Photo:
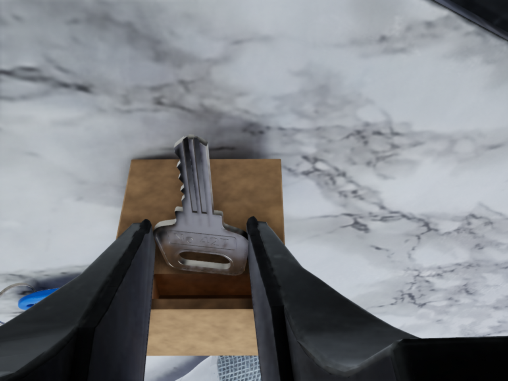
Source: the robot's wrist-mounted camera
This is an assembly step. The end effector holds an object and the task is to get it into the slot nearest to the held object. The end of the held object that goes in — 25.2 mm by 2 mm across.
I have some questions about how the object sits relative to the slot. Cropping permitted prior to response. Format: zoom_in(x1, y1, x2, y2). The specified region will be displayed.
zoom_in(50, 40, 340, 330)
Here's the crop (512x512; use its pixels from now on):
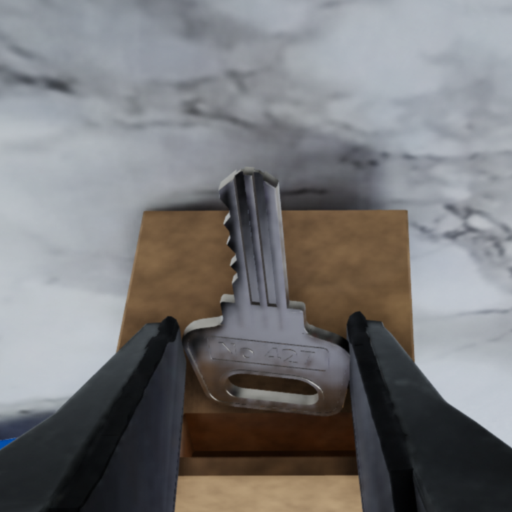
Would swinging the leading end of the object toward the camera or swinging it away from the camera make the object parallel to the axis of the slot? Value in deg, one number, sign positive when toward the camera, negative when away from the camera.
-1
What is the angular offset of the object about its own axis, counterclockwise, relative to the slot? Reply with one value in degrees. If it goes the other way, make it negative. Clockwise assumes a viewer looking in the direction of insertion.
-8
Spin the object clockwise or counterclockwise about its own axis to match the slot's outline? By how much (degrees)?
8 degrees counterclockwise
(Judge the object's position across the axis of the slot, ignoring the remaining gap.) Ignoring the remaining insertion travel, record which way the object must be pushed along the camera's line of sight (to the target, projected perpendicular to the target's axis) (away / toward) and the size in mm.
Toward, 4.0 mm
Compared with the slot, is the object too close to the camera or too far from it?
Too far
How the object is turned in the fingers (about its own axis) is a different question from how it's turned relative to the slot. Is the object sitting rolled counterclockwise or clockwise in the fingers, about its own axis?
clockwise
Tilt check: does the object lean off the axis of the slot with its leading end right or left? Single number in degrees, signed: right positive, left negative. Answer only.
0
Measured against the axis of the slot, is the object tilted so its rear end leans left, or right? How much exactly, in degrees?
0 degrees
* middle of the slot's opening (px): [276, 434]
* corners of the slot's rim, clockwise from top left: [181, 413], [373, 412], [374, 456], [175, 457]
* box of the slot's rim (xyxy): [175, 412, 374, 457]
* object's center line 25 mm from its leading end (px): [263, 308]
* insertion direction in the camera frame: [0.00, 0.65, 0.76]
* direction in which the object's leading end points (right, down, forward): [0.00, 0.67, 0.75]
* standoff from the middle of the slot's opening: 1.9 mm
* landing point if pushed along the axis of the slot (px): [276, 413]
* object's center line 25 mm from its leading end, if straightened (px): [262, 311]
